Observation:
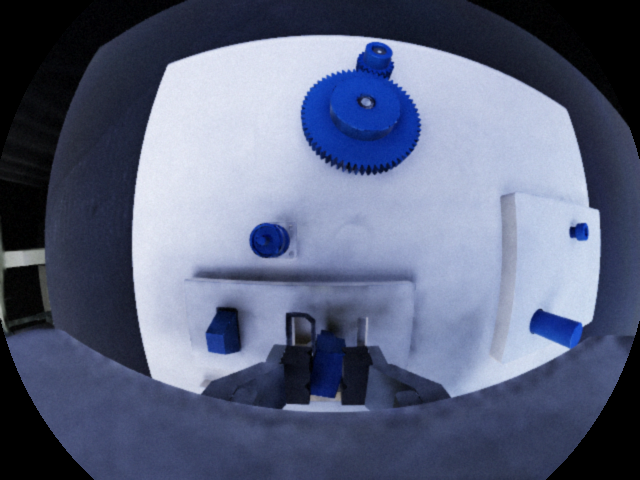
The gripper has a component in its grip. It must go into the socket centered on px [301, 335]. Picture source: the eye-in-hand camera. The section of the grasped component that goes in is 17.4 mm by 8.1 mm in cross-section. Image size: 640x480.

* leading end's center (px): [326, 347]
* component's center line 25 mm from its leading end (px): [325, 375]
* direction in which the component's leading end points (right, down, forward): [0.03, 0.03, 1.00]
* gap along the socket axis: 2.0 mm
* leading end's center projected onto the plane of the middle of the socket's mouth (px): [325, 345]
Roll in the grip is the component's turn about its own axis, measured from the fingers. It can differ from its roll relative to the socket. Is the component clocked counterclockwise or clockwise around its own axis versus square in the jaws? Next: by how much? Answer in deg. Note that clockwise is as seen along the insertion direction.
clockwise, 11 degrees
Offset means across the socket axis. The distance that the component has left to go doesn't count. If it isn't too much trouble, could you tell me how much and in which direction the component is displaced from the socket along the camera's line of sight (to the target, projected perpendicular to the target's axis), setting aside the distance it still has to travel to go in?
4.1 mm away from the camera
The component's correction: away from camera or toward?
Toward the camera.
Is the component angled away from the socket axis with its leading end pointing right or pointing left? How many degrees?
right, 1 degree
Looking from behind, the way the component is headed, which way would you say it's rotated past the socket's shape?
Clockwise.
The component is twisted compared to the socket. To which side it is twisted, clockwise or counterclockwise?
Clockwise
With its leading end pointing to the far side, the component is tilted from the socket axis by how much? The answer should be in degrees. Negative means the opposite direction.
1
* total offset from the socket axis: 12.7 mm
